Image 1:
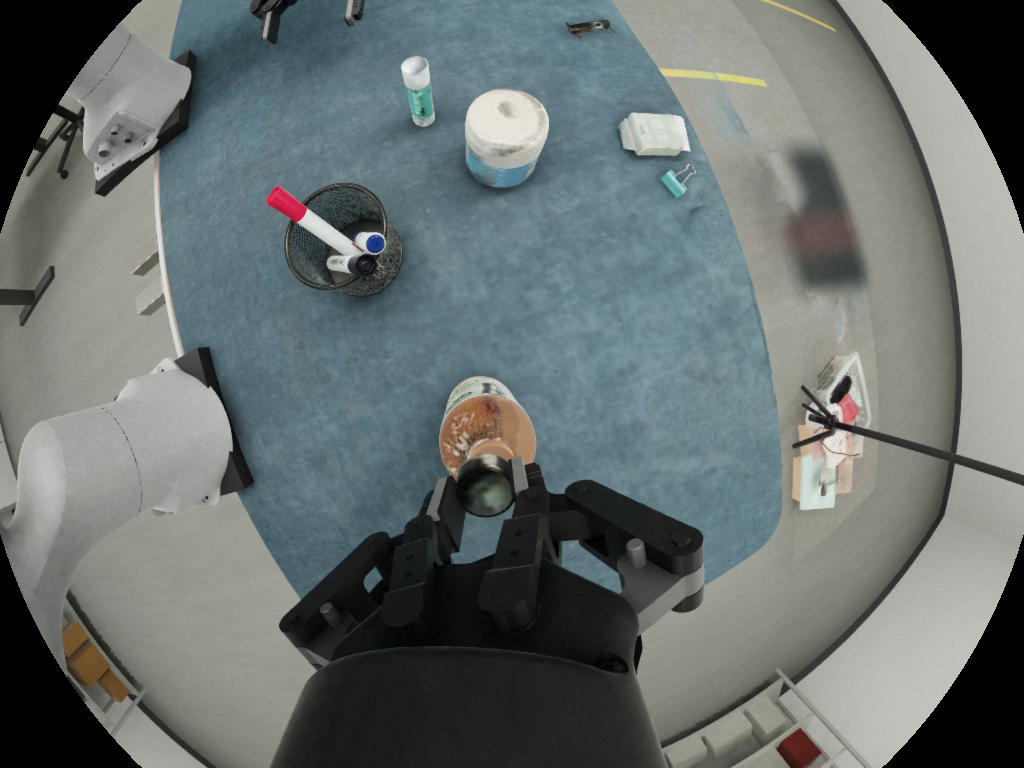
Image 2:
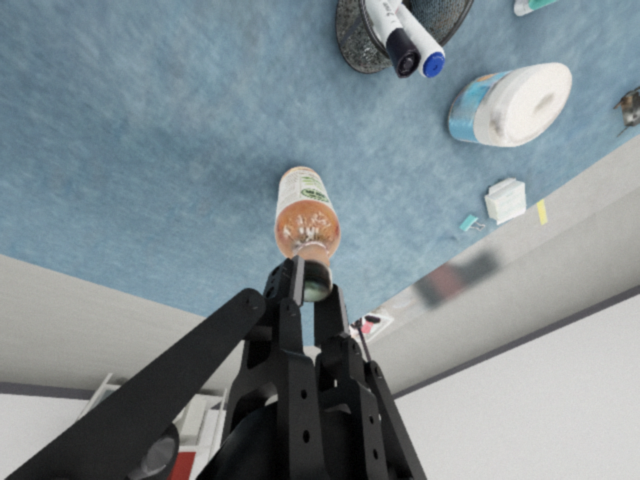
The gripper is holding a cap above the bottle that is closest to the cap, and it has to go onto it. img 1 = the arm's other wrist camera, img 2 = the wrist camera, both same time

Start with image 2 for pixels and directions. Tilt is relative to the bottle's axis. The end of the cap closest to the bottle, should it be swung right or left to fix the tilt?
It should be swung left.
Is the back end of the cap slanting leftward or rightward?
It slants leftward.
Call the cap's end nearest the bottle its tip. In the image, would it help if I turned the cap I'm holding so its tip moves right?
No
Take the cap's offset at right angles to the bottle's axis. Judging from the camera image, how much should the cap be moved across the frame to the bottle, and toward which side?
2.7 mm toward the right
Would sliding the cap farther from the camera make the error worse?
No
